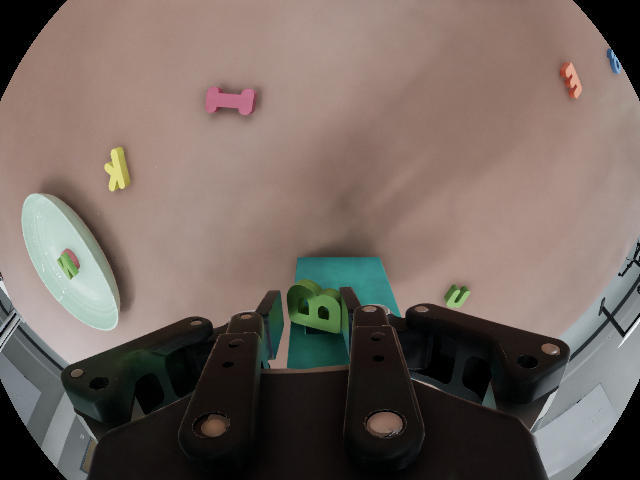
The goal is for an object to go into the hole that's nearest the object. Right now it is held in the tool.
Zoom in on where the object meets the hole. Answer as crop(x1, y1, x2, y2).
crop(230, 240, 390, 400)
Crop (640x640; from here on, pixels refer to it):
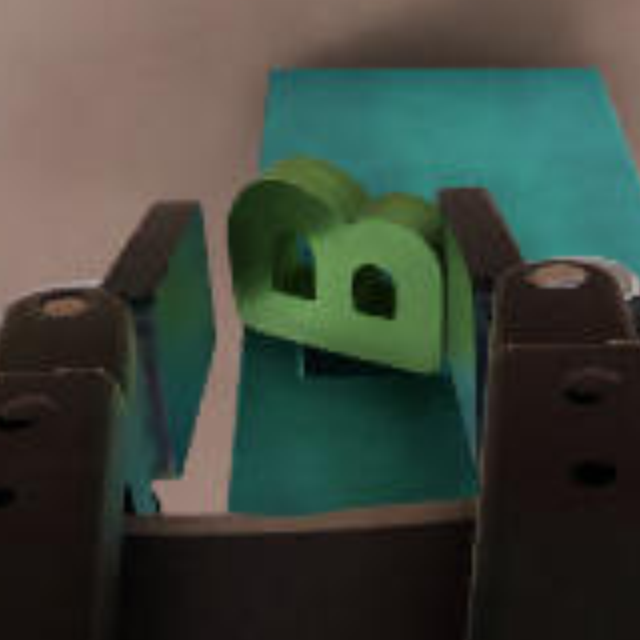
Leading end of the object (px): x=346, y=337
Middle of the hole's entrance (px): x=413, y=351
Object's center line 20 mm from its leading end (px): x=344, y=211
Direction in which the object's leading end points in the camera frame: [0.01, 0.96, 0.27]
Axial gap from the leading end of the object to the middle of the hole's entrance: 4 mm
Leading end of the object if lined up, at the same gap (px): x=414, y=335
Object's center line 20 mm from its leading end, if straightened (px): x=347, y=235
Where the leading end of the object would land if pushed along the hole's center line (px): x=346, y=353
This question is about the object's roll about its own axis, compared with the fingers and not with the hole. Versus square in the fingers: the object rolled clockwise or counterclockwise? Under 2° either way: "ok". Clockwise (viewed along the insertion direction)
Clockwise
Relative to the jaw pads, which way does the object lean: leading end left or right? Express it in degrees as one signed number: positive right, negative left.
-2.4
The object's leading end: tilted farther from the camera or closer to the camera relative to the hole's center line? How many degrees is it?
Closer, 14.9°
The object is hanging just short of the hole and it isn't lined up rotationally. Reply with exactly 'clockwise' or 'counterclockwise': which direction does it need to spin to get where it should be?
counterclockwise
